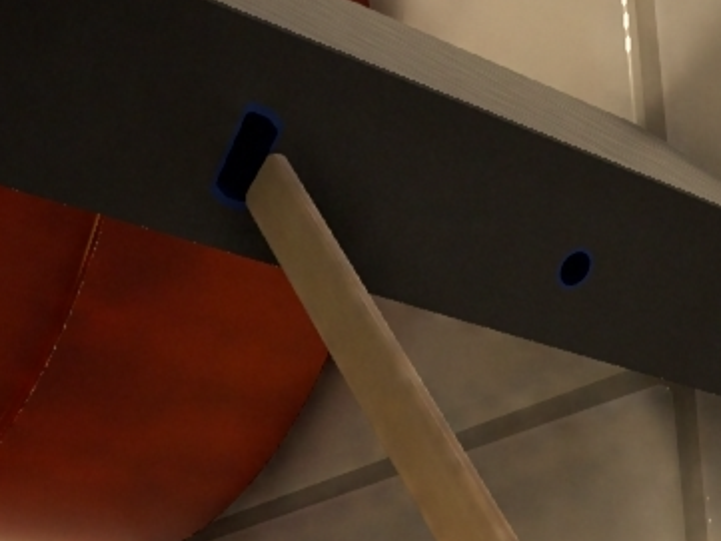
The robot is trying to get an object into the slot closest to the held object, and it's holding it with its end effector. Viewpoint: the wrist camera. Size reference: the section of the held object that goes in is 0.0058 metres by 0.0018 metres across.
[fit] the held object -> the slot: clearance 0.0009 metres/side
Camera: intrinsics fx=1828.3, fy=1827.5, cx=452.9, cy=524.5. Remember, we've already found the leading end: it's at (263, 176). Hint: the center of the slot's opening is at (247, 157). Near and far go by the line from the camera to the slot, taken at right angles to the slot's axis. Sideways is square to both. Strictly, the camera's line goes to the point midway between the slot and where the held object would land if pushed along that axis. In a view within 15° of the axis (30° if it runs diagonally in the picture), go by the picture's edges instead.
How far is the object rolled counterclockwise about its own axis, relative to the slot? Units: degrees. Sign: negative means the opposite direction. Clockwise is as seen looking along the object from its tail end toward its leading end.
+2

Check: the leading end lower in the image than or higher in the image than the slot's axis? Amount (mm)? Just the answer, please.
0.4 mm lower

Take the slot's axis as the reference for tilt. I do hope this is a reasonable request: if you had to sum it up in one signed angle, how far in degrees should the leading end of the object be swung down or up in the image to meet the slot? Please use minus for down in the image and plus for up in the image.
-13°
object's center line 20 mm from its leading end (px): (349, 325)
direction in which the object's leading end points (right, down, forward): [-0.39, -0.68, 0.61]
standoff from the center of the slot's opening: 3.1 mm
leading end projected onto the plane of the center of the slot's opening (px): (246, 162)
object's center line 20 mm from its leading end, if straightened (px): (385, 278)
